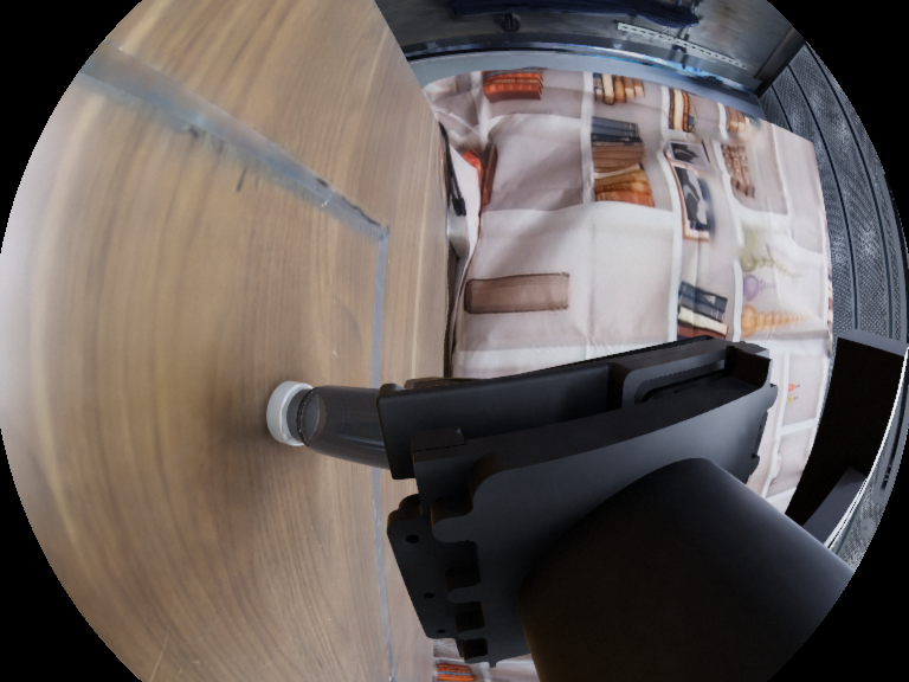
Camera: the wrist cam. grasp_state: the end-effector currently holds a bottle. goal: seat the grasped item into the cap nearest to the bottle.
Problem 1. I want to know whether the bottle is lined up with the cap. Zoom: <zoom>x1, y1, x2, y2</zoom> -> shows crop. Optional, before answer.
<zoom>240, 310, 430, 500</zoom>
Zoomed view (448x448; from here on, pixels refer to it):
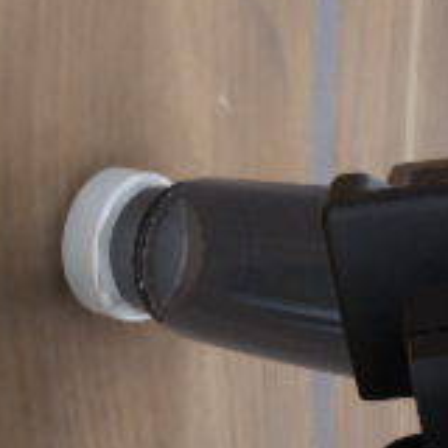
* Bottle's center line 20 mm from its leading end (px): [221, 261]

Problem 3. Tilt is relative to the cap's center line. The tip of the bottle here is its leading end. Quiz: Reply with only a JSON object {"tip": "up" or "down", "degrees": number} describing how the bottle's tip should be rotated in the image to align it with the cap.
{"tip": "up", "degrees": 2}

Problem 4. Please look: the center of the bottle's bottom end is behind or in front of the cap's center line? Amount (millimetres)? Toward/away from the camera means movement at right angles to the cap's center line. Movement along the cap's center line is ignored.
0.1 mm behind
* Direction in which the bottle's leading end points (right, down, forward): [-0.93, 0.02, 0.36]
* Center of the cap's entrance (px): [145, 248]

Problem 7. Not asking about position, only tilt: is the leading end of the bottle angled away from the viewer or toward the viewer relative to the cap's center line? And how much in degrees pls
9° away

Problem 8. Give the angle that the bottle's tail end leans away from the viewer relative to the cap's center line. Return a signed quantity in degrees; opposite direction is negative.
-9
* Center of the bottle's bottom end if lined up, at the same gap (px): [158, 251]
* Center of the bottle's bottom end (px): [158, 250]
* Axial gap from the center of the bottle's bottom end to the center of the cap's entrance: 4.0 mm
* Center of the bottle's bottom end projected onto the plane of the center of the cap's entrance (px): [145, 247]
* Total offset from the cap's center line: 0.2 mm
